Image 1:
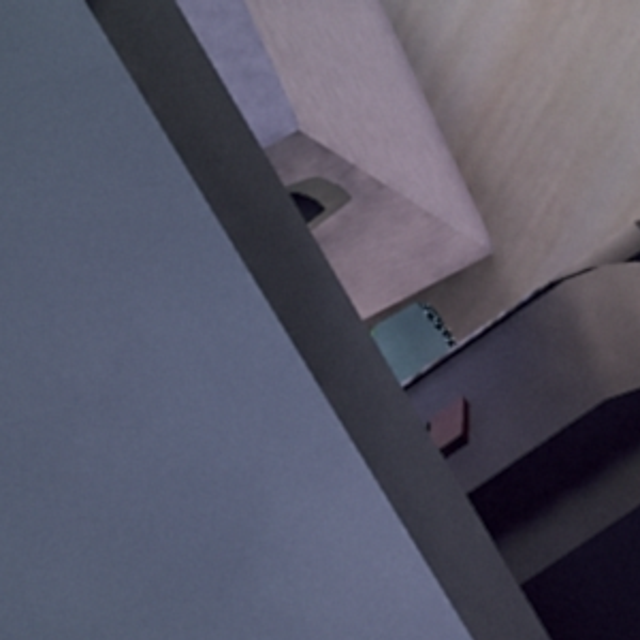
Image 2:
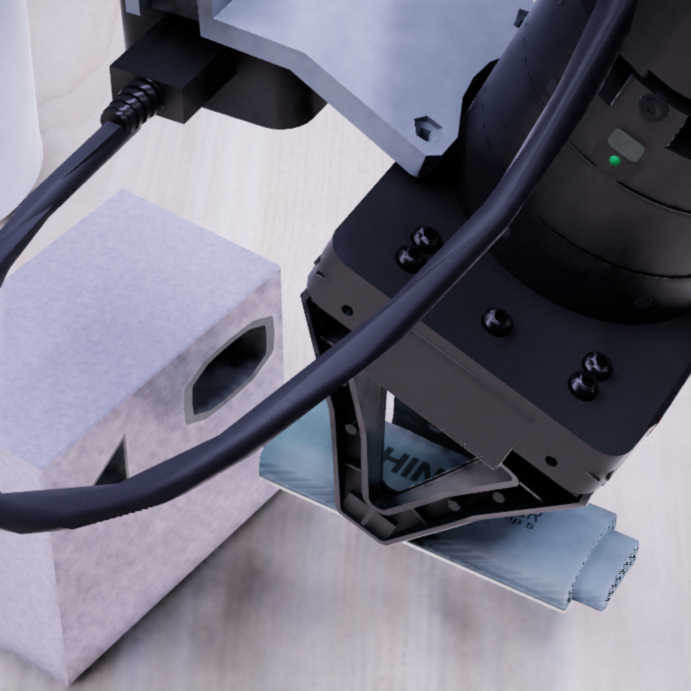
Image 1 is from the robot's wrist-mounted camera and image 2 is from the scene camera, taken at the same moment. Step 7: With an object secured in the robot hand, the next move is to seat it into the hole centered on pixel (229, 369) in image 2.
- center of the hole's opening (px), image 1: (201, 258)
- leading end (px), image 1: (339, 366)
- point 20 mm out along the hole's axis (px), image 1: (281, 441)
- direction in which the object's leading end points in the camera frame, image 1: [-0.55, -0.83, 0.09]
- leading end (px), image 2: (286, 435)
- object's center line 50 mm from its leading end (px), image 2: (489, 520)
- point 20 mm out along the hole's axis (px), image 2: (302, 407)
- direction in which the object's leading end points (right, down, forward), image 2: [-0.88, -0.35, 0.33]
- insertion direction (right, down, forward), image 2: [-0.80, -0.40, 0.45]
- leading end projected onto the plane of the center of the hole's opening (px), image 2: (242, 412)
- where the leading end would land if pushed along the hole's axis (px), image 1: (294, 265)
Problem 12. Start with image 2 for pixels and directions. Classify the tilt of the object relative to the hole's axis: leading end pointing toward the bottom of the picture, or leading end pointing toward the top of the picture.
down
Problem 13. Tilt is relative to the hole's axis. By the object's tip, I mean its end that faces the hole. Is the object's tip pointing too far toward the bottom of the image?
Yes
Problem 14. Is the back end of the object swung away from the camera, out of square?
Yes
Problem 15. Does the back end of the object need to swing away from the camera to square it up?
No
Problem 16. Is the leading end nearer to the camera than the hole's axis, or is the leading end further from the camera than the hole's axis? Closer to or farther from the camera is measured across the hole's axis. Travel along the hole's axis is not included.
further
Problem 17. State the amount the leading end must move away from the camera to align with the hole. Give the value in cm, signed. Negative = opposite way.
-1.43
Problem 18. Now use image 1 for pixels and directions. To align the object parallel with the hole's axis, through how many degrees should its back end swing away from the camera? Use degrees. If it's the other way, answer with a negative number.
0
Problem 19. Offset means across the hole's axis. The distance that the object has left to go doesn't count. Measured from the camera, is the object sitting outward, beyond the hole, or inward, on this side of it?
Outward
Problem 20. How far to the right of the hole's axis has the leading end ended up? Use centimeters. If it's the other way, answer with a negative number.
0.83
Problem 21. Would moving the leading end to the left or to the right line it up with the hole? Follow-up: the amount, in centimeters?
left, 0.83 cm
